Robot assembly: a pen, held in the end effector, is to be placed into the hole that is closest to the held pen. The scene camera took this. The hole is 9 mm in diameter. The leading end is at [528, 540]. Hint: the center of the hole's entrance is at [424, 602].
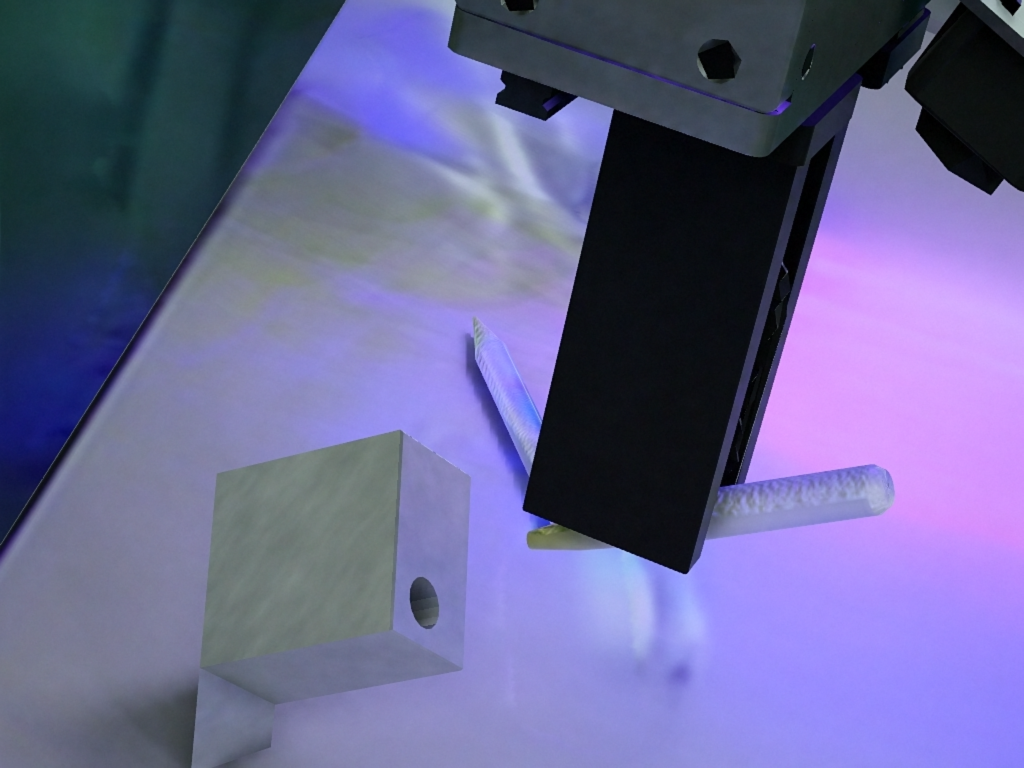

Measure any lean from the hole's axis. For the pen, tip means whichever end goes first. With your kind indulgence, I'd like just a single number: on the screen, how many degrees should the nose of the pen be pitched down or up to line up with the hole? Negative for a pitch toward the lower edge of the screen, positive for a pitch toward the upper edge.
-3°
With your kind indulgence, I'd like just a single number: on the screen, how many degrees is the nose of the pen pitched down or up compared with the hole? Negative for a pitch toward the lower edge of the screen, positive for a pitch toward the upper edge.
+3°
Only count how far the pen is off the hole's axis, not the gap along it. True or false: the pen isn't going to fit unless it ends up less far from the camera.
False
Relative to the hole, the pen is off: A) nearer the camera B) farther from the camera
A
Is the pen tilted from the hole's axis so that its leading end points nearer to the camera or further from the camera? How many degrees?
Nearer, 2°
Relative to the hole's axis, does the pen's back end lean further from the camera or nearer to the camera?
Further
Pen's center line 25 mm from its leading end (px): [664, 521]
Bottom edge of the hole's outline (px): [429, 629]
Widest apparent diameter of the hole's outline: 53 px
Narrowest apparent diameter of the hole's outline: 28 px
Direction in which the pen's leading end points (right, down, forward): [-0.88, 0.15, 0.46]
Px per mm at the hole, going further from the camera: 3.1
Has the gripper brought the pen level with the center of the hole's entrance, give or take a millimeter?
No
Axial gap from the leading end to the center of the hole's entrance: 24 mm
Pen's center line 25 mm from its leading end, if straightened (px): [660, 513]
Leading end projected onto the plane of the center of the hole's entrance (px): [408, 566]
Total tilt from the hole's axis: 4°
